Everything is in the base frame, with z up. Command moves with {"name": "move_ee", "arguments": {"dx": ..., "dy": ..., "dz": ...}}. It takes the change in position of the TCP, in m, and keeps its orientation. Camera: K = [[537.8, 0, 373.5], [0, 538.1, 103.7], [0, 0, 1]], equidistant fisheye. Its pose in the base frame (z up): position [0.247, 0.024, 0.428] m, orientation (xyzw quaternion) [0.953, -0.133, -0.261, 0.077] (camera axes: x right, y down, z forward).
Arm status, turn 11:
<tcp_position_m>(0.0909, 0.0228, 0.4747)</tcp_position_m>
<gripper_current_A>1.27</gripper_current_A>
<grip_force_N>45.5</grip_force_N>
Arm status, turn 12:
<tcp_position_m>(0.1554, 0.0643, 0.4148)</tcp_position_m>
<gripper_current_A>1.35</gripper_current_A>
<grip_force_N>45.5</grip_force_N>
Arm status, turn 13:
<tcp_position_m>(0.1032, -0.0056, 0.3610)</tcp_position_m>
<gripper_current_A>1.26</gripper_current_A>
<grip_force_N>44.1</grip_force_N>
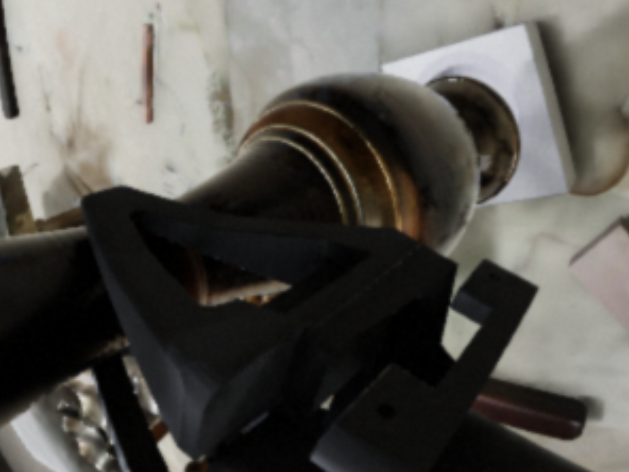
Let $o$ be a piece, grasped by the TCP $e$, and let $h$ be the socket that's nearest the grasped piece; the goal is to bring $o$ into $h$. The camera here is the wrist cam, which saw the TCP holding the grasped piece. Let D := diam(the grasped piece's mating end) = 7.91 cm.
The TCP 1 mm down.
{"name": "move_ee", "arguments": {"dx": 0.0000, "dy": 0.0000, "dz": -0.0010}}
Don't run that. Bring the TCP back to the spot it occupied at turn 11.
{"name": "move_ee", "arguments": {"dx": -0.0123, "dy": 0.0284, "dz": 0.1137}}
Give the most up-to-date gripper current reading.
1.26 A
